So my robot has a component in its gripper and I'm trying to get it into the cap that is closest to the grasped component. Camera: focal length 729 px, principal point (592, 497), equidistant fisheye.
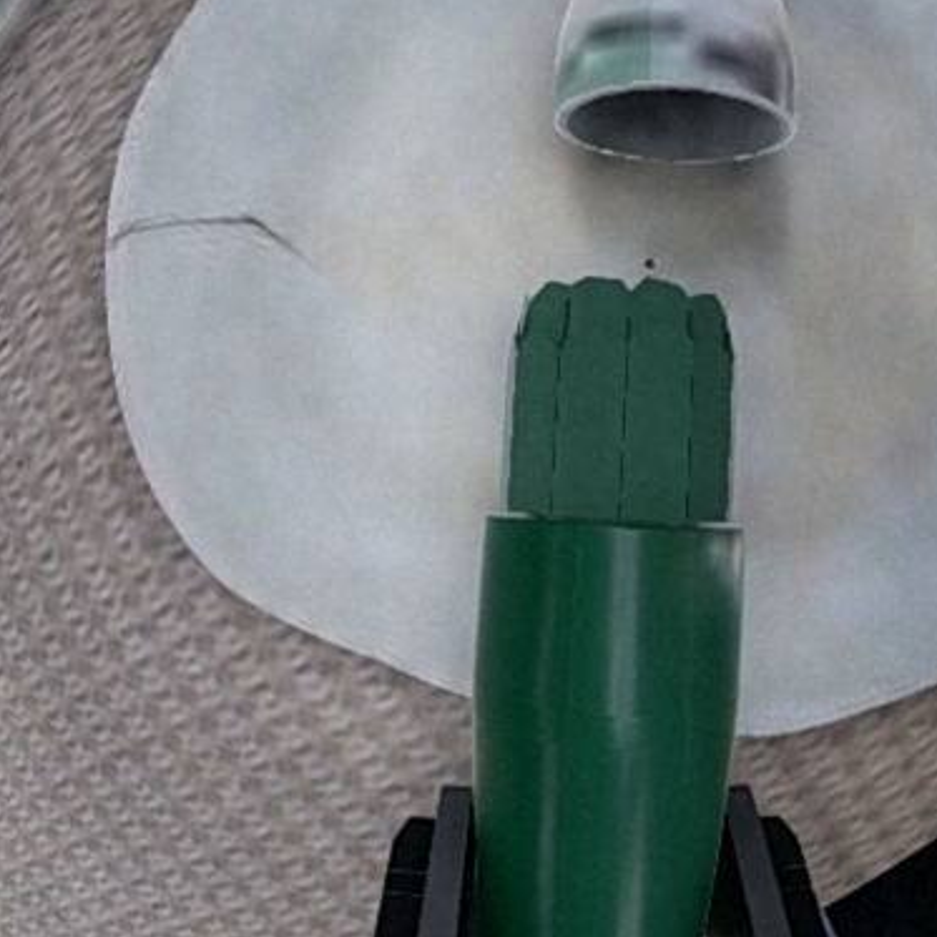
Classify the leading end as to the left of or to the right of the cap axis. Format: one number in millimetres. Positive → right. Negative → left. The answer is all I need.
-6
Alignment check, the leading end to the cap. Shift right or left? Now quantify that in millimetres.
6 mm right
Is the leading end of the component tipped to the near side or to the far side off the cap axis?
Far side
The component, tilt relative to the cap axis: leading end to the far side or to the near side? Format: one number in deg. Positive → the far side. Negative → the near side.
10
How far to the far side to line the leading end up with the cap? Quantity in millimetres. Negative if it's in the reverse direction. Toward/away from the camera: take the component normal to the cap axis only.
7
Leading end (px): (626, 304)
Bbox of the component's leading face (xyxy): [522, 273, 727, 328]
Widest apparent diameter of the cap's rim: 218 px
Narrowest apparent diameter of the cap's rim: 70 px
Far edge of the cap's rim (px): (671, 160)
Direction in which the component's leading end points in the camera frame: [0.05, -1.00, 0.00]
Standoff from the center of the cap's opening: 30 mm
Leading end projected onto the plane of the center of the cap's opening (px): (633, 112)
